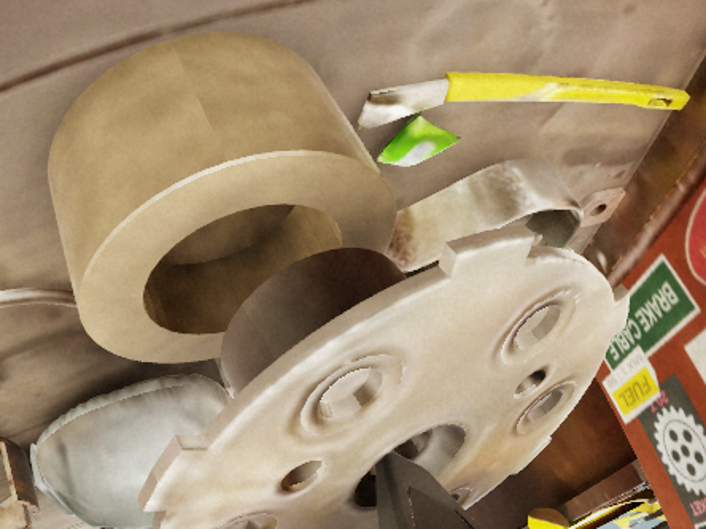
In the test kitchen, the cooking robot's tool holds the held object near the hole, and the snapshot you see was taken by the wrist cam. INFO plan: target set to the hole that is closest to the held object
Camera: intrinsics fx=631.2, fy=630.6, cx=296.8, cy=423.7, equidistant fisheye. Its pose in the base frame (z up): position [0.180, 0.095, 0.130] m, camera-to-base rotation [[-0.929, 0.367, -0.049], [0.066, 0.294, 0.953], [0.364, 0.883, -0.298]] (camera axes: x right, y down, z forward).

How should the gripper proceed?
Swing the held object's back end 8° left and 12° away from the camera, pivoting on its leading end. Move the held object 0.0106 m left. Then guide it straight in.
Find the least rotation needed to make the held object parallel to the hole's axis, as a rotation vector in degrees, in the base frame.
[-13, 7, 0]
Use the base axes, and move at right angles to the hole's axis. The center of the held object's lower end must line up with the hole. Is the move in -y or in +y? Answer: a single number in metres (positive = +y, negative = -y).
0.0015
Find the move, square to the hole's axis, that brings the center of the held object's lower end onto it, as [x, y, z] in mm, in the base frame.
[10.5, 1.5, 0.0]
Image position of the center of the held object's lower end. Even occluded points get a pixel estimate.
[315, 327]
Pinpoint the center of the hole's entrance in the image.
[244, 276]
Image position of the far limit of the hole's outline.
[266, 318]
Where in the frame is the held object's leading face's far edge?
[336, 376]
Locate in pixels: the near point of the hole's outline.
[215, 219]
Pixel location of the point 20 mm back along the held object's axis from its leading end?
[357, 388]
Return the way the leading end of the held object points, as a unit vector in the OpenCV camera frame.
[-0.44, -0.75, 0.49]
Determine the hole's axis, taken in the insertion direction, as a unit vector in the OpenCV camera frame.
[-0.36, -0.88, 0.30]
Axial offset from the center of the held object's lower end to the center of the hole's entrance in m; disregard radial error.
0.0209 m
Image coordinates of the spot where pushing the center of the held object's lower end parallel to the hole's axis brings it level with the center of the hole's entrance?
[283, 258]
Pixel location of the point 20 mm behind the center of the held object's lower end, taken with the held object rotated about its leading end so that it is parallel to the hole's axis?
[348, 401]
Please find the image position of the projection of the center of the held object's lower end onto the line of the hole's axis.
[274, 345]
